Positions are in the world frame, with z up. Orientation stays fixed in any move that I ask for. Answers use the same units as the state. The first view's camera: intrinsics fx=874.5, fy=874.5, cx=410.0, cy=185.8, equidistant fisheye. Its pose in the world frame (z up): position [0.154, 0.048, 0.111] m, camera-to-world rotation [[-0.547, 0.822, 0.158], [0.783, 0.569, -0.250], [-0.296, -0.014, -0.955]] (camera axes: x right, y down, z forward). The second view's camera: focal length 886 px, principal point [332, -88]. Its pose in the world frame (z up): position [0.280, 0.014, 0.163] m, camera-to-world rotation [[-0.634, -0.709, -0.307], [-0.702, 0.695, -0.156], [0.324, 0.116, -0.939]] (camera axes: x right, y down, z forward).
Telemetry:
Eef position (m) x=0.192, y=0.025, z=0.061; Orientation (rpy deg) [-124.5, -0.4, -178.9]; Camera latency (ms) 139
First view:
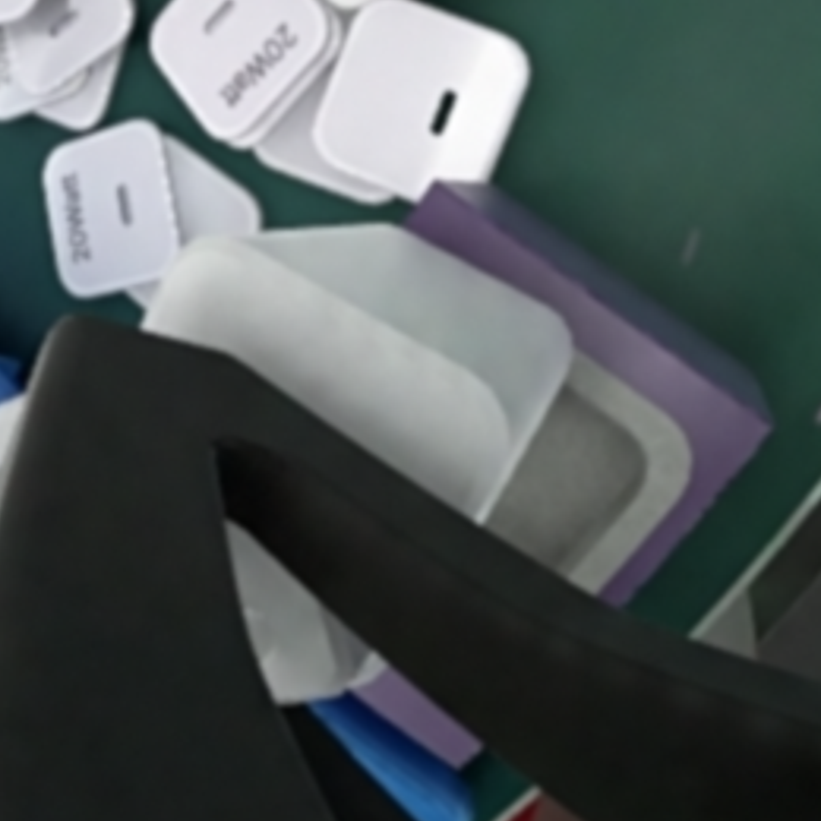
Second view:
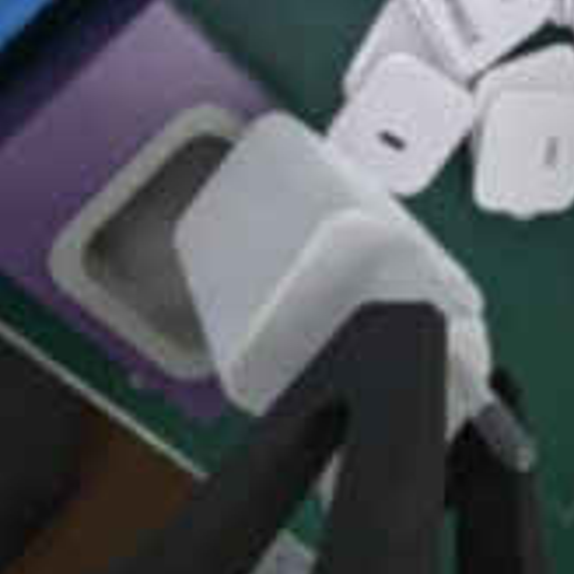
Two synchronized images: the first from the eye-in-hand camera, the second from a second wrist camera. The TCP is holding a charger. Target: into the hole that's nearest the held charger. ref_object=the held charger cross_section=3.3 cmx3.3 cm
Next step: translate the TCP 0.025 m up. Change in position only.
x=0.000, y=0.000, z=0.025
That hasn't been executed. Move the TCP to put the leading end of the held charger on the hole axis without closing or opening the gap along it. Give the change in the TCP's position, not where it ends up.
x=0.007, y=0.014, z=0.000
